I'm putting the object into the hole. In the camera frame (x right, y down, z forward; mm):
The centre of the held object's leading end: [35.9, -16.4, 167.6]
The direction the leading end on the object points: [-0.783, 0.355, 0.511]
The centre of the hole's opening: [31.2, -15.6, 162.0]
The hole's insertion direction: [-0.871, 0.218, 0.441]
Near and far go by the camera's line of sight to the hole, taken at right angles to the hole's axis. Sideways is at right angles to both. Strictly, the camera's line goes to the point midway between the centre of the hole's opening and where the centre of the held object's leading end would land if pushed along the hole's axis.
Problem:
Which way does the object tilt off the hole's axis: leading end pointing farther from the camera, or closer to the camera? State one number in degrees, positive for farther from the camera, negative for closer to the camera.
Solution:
5
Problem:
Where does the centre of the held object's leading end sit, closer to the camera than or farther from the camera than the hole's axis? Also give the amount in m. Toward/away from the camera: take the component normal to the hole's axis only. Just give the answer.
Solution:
0.0071 m farther
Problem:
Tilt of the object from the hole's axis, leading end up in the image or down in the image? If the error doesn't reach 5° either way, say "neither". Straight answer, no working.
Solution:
down
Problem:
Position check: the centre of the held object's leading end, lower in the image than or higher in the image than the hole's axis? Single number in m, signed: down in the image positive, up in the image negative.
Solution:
0.0007
